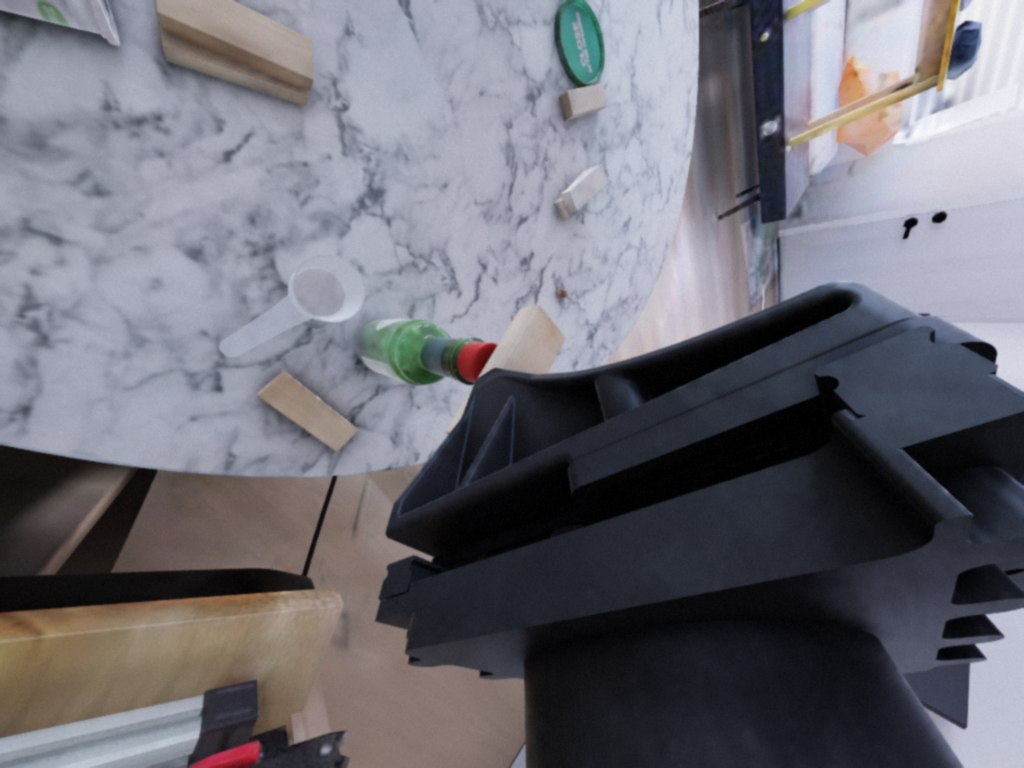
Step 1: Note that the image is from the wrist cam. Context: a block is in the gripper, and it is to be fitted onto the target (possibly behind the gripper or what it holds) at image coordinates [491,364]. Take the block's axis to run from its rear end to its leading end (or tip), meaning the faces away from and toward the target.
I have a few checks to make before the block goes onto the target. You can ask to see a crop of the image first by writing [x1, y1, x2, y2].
[390, 280, 610, 500]
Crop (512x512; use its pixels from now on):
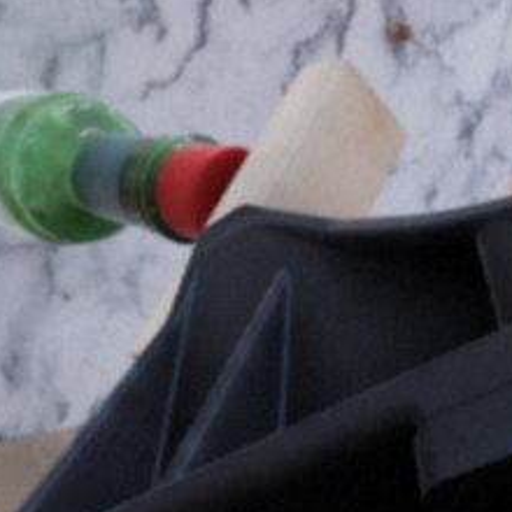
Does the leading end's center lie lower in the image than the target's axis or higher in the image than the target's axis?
lower
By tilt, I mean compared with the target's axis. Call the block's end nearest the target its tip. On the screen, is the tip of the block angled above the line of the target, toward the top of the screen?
No
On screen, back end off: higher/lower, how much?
Higher, 9°
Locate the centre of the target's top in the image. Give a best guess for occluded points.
(235, 197)
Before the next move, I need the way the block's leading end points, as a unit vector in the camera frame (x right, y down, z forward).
[-0.65, 0.02, 0.76]
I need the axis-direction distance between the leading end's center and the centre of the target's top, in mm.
11.9 mm
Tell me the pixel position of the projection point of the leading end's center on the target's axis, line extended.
(267, 202)
